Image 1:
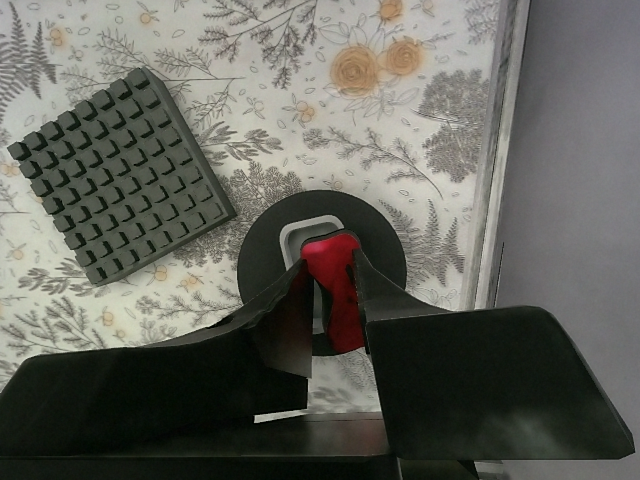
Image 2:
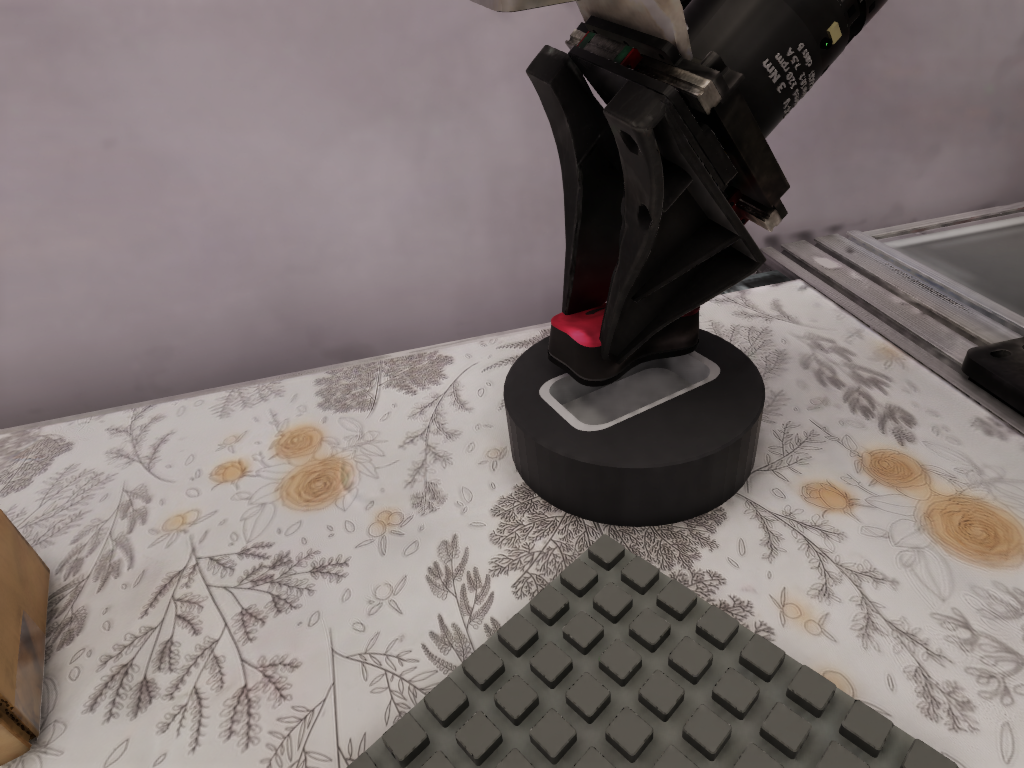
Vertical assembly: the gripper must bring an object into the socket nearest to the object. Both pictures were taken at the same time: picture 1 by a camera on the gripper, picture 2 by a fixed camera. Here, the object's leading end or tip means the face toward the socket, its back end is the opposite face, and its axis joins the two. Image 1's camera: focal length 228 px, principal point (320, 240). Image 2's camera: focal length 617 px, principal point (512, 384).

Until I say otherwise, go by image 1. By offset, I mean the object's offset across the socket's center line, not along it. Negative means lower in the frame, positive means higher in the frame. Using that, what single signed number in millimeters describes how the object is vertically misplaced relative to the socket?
-2.9 mm
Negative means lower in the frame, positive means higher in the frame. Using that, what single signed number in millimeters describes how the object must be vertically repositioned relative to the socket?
+2.9 mm
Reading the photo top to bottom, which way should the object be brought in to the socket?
Toward the top
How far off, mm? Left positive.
-13.7 mm
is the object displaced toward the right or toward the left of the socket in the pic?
toward the right
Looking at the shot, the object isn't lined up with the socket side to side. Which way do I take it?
Left
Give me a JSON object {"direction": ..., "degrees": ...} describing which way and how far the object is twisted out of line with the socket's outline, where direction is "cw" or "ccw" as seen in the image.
{"direction": "ccw", "degrees": 3}
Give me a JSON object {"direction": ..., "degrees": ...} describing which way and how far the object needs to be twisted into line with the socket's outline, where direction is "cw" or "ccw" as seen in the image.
{"direction": "cw", "degrees": 3}
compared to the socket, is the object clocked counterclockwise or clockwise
counterclockwise
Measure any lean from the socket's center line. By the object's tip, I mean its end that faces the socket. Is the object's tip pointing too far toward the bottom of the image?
No
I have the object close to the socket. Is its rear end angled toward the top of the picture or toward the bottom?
Bottom
